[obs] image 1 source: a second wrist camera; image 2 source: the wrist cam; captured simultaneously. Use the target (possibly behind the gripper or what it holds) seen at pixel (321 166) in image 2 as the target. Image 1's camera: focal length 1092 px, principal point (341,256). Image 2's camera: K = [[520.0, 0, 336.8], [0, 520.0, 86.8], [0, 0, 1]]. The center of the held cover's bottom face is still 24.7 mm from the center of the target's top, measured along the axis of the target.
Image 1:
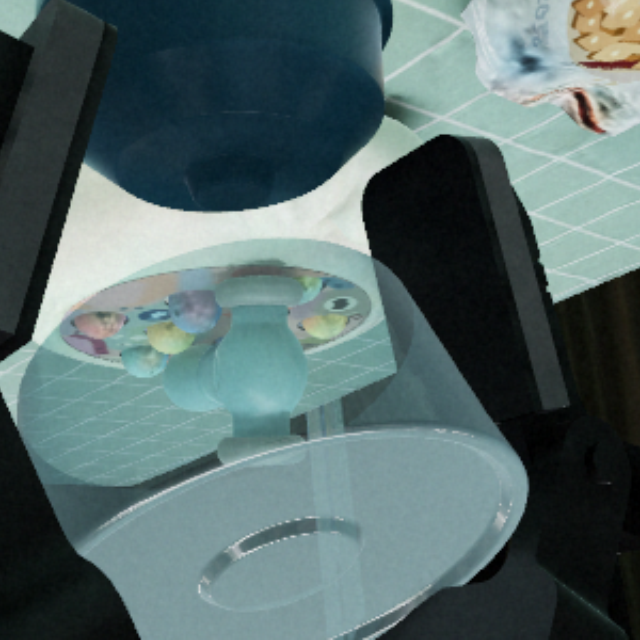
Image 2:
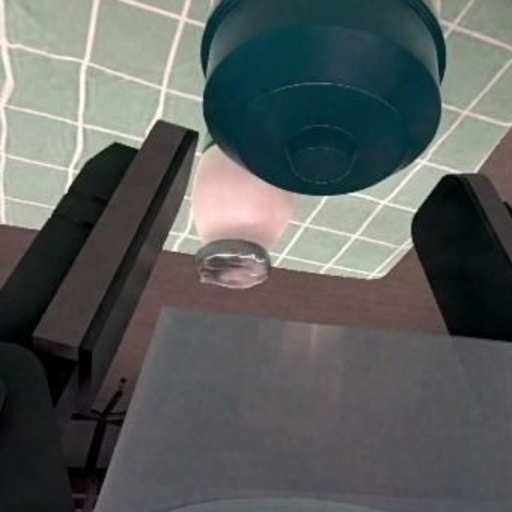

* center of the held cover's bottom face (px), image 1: (225,377)
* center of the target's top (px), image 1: (231,197)
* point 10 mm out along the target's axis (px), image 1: (237,269)
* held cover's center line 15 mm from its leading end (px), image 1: (258,486)
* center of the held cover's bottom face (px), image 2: (343,325)
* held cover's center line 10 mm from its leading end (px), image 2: (336,411)
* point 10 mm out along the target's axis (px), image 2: (320,219)
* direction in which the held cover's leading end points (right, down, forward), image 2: [0.09, -0.90, 0.42]
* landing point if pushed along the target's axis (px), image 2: (341,176)
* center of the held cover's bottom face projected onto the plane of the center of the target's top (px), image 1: (211,188)
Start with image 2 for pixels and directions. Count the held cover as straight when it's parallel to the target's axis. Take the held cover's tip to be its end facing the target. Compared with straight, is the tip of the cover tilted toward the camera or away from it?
The tip is tilted 21° toward the camera.
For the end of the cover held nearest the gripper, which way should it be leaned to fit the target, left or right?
right
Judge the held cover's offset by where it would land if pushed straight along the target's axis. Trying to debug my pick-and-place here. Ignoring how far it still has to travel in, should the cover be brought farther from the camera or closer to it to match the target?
Closer
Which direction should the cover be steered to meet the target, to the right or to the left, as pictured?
It should be steered to the left.
